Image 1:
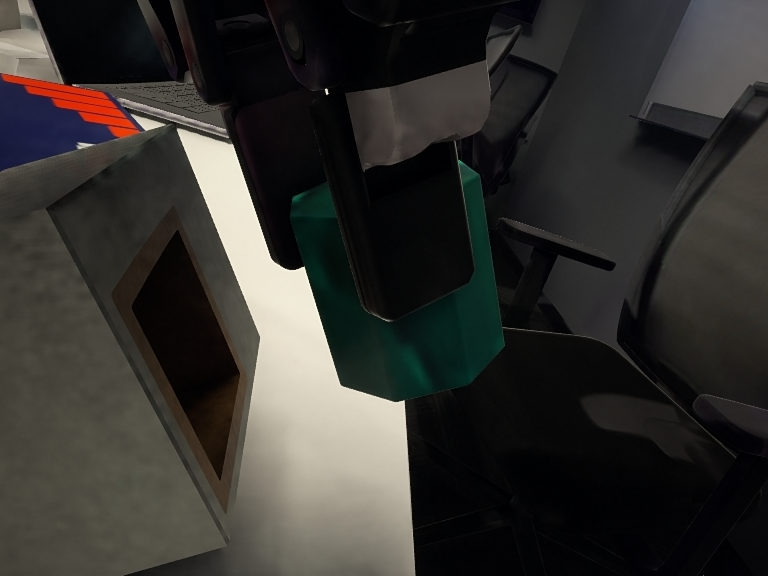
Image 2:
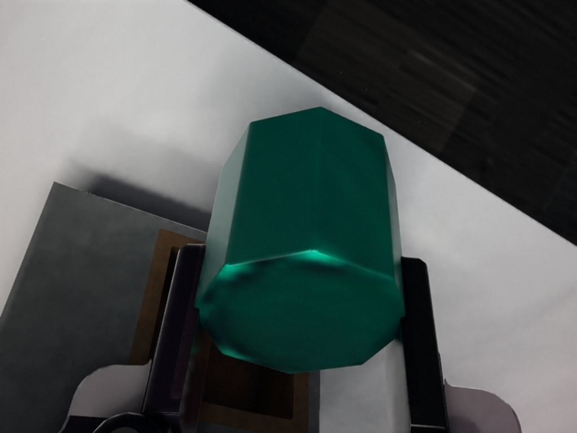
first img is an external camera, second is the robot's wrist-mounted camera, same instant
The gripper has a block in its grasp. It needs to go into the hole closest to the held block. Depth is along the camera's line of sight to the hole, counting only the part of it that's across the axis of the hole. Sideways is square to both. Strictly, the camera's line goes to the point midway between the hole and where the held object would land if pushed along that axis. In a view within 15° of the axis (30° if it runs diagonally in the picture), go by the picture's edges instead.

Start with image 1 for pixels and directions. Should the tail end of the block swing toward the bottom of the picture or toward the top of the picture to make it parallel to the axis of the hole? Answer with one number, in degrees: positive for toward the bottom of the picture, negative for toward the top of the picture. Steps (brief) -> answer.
Leading end at [316, 292]
30 mm back along its center line: [448, 258]
If it were straight, that would be at [448, 255]
The difference has a component of 3.1 px toward the bottom of the picture
At about 4.55 px/mm, that's 3.1 / 4.55 = 0.7 mm
Its tail end leans asin(0.7 / 30) = 1° that way, so its leading end points toward the top of the picture
Answer: -1
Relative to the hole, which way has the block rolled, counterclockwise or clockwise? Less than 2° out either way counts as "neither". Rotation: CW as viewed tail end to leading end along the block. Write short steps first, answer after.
Across its leading end, its midline runs from [289, 205] to [339, 369]
Matched to the hole, that would run from [289, 206] to [339, 367]
So it's rolled about 3° clockwise
Answer: Clockwise
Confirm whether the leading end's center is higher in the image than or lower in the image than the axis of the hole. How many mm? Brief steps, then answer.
Leading end at [316, 292], hole at [197, 346]
Gap along the axis ≈ 27.9 mm
Pushed straight in, it lands at [193, 327]
Its miss has a component of 19.7 px toward the top of the picture
Scale that way ≈ 4.6 px/mm
Offset = 19.7 / 4.6 = 4.3 mm
Answer: 4.3 mm higher
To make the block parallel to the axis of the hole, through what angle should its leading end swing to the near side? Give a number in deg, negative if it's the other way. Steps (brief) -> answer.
Leading end at [316, 292]
30 mm back along its center line: [448, 258]
If it were straight, that would be at [448, 255]
The difference has a component of 0.1 px to the far side
At about 0.64 px/mm, that's 0.1 / 0.64 = 0.2 mm
Its tail end leans asin(0.2 / 30) = 0° that way
Answer: 0
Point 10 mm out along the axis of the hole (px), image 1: [241, 333]
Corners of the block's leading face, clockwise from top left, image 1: [291, 195], [337, 350], [341, 390], [287, 217]
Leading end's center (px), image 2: [264, 287]
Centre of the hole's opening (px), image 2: [228, 329]
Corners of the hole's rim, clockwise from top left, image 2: [171, 244], [297, 285], [292, 423], [142, 387]
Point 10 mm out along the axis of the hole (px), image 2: [244, 312]
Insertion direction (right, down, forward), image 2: [-0.46, 0.57, 0.69]
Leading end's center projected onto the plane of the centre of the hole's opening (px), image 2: [218, 339]
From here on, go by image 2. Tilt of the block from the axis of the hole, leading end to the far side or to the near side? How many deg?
1° to the near side
